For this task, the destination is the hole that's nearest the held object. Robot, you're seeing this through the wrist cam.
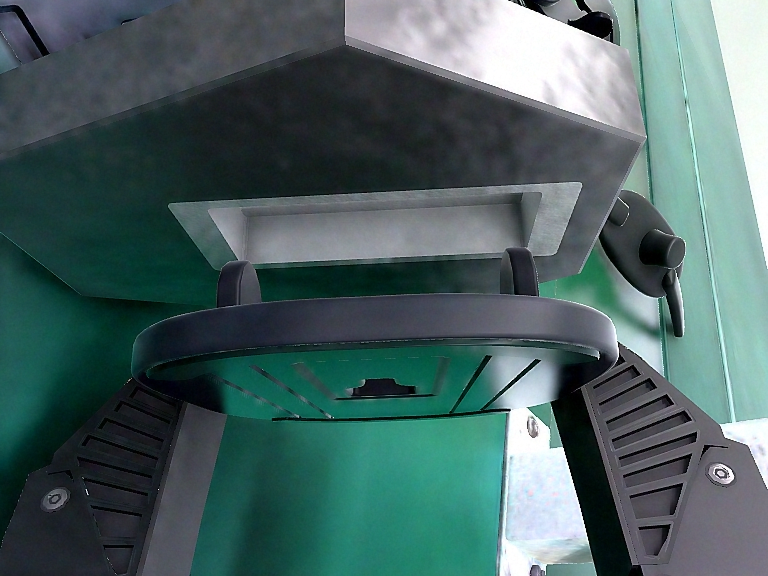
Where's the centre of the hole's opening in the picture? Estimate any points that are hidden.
[377, 231]
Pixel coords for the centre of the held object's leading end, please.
[376, 255]
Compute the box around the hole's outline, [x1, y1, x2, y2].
[205, 191, 543, 264]
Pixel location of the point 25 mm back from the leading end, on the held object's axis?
[381, 371]
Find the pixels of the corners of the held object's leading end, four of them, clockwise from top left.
[225, 255], [528, 241], [520, 255], [237, 269]
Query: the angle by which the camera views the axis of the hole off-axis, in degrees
62°
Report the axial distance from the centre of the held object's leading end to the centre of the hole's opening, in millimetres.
7 mm
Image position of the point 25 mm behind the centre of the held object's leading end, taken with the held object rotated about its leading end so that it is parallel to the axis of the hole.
[378, 368]
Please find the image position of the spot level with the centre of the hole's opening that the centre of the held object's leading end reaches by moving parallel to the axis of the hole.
[376, 225]
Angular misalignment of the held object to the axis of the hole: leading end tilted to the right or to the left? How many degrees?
Left, 1°
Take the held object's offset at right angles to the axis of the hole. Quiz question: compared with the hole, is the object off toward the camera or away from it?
Toward it
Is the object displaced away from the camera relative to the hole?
No
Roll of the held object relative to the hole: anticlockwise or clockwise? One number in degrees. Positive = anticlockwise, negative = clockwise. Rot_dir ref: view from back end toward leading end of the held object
-1
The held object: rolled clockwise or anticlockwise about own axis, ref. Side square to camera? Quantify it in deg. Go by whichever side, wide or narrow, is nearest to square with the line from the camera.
Anticlockwise, 2°
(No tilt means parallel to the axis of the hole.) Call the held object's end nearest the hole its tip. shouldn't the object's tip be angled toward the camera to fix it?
no
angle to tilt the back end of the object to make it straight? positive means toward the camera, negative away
+8°
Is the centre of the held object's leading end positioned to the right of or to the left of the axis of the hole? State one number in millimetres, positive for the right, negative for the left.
0
